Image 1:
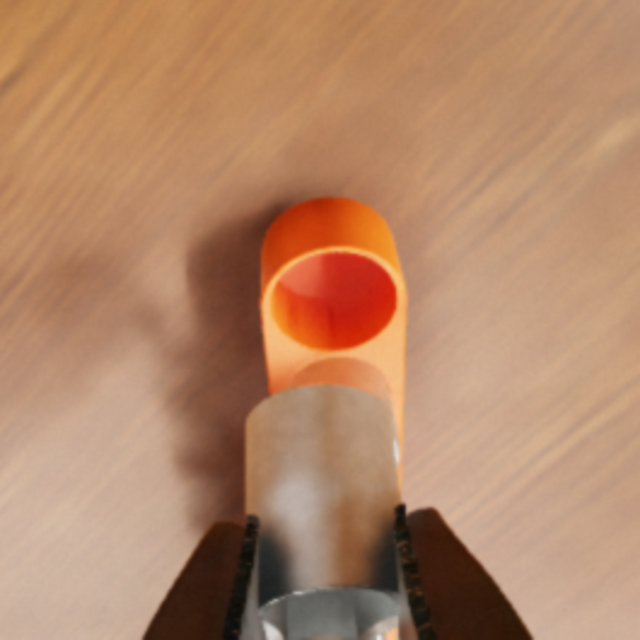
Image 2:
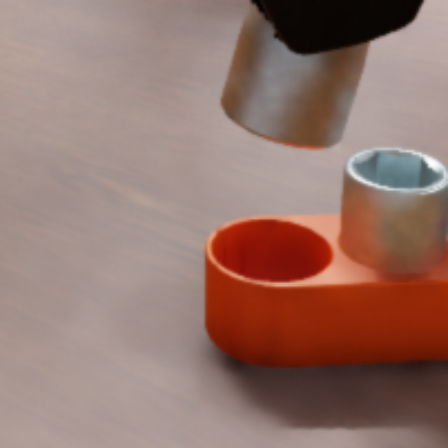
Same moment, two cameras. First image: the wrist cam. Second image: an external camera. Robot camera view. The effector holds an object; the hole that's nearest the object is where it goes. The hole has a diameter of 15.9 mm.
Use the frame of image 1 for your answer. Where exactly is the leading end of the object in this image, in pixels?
(318,419)

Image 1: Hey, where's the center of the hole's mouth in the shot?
(333,302)

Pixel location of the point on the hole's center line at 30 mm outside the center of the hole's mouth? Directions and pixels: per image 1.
(356,499)

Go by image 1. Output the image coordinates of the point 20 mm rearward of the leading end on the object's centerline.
(331,613)

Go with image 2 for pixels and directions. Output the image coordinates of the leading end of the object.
(279,121)

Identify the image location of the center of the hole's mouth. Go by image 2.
(271,248)

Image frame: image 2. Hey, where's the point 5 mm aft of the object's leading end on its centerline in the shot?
(290,85)

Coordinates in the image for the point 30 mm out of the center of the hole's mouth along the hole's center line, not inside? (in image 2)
(279,32)

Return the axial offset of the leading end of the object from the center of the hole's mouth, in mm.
19.3 mm

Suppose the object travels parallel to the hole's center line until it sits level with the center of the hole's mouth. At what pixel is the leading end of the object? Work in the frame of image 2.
(274,261)

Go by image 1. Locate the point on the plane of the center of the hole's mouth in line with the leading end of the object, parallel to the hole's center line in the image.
(309,303)

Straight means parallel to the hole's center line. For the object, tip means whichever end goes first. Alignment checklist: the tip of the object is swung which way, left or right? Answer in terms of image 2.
left

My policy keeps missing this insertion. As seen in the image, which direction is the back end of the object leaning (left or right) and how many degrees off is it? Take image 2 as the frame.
Right, 14 degrees

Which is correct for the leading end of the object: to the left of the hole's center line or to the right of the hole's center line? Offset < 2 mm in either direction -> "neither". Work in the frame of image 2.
neither

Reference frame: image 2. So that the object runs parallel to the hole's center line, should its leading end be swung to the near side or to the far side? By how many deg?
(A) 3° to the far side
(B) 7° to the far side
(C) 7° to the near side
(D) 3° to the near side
A

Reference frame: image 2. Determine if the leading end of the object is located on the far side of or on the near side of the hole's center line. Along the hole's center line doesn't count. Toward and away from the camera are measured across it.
Near side

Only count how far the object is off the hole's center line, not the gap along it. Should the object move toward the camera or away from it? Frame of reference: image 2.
away

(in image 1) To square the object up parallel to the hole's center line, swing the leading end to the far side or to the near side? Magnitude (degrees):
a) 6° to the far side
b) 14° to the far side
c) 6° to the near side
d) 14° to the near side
b

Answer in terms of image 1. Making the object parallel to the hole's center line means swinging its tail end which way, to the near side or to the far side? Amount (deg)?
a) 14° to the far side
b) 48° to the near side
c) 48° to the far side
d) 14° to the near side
d
